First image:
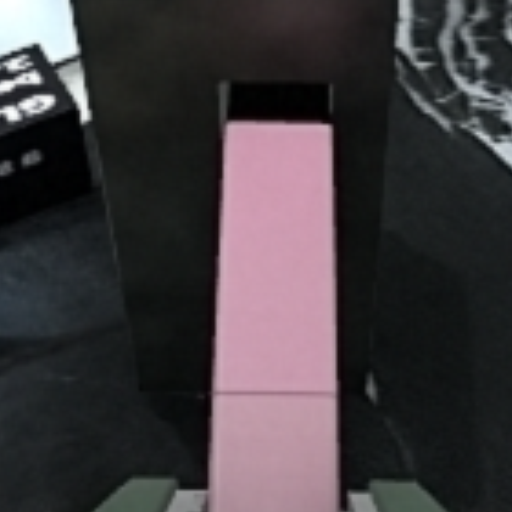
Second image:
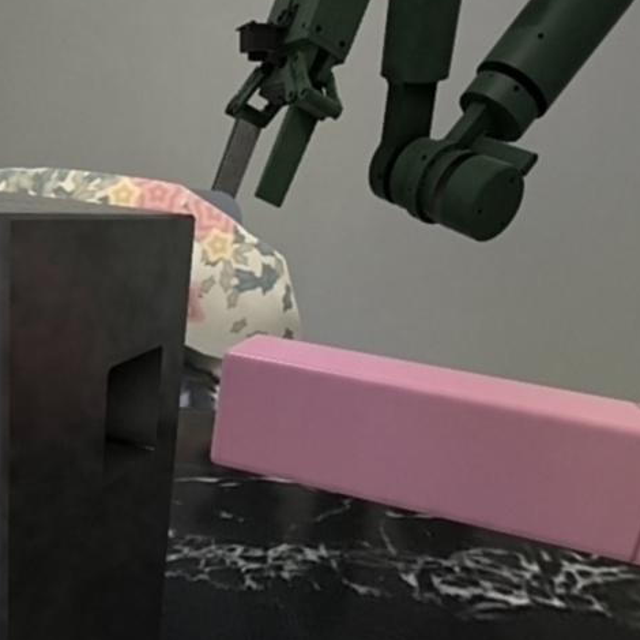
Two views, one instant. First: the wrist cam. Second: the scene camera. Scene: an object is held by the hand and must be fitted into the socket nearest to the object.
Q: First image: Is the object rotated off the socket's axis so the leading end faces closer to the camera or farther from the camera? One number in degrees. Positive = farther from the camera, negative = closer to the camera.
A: -1
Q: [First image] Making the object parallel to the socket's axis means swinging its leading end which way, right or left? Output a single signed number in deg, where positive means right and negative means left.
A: 1
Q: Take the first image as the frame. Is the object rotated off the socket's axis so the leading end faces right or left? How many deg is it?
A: left, 1 degree
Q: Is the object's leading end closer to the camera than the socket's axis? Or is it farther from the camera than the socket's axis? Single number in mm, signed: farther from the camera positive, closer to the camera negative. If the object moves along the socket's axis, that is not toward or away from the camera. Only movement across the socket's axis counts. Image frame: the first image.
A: -4.7
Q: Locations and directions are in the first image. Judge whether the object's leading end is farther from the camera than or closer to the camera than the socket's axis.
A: closer
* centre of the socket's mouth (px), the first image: [275, 121]
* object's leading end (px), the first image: [278, 156]
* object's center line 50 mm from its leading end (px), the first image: [273, 483]
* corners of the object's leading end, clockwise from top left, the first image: [225, 119], [332, 121], [327, 191], [227, 189]
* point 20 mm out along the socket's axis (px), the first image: [271, 223]
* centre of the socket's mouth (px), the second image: [134, 413]
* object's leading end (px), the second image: [232, 394]
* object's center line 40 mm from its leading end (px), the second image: [603, 472]
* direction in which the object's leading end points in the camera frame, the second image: [-0.95, -0.20, 0.25]
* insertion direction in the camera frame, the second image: [-0.95, -0.19, 0.27]
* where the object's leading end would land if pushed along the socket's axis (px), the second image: [139, 375]
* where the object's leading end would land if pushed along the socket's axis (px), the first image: [280, 96]
